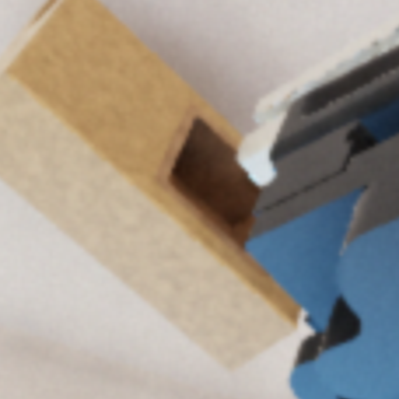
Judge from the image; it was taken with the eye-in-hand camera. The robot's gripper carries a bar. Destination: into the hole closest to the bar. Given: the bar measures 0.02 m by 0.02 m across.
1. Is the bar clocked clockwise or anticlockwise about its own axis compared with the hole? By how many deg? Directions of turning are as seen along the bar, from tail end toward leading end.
0 degrees
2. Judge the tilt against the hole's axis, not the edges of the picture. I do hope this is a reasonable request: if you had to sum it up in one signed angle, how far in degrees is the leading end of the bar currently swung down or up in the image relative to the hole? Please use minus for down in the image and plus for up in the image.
+6°
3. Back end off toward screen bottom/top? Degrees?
Toward screen bottom, 6°
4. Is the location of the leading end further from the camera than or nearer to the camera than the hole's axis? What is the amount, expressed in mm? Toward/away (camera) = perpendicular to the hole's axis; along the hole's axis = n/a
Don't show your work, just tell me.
Nearer, 3.4 mm
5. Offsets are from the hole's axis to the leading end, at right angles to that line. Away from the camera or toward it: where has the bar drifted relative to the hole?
Toward it
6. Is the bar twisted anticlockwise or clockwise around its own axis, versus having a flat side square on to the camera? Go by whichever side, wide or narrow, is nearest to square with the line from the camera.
Anticlockwise
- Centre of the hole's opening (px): [227, 187]
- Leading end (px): [284, 167]
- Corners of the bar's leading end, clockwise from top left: [260, 97], [327, 174], [308, 240], [234, 158]
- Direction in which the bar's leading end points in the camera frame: [-0.78, 0.45, 0.44]
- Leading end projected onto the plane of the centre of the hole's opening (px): [230, 207]
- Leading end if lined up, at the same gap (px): [280, 147]
